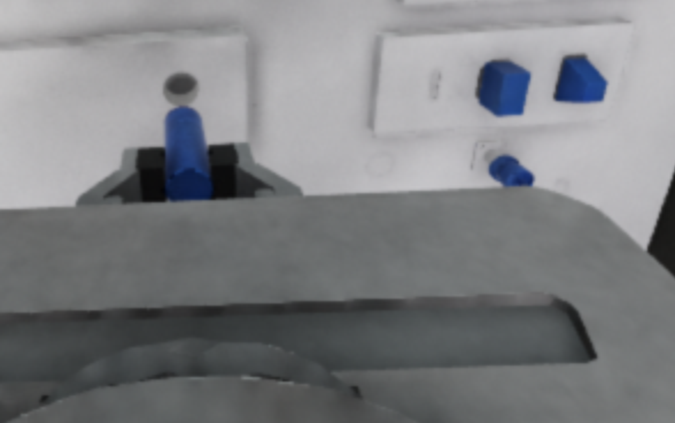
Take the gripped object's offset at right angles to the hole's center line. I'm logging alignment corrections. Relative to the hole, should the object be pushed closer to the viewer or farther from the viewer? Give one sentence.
It should be pushed closer to the viewer.
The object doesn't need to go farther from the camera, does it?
No, it doesn't.
